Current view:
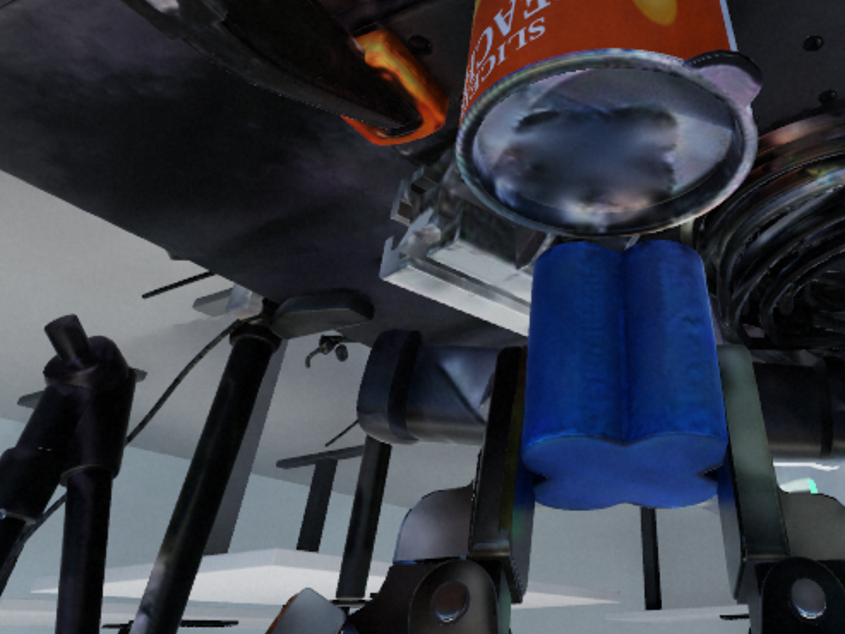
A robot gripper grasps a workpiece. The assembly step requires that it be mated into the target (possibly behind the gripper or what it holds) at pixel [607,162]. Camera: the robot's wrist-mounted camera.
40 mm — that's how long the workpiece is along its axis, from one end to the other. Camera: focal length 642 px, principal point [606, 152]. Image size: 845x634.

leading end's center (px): [618, 290]
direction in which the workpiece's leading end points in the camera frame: [-0.02, -0.69, 0.72]
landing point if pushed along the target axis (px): [615, 218]
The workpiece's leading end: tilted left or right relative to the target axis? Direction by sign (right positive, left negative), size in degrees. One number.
0
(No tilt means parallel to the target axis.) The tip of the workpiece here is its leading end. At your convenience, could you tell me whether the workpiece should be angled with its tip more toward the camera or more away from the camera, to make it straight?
Toward
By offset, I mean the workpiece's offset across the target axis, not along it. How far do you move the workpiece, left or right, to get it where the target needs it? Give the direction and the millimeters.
1.2 mm left
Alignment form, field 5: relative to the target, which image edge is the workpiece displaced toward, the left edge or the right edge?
Right edge
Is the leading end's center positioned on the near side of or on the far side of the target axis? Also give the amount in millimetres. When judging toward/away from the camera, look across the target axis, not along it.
far side, 22.8 mm
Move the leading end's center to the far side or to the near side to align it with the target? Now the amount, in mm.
near side, 22.8 mm
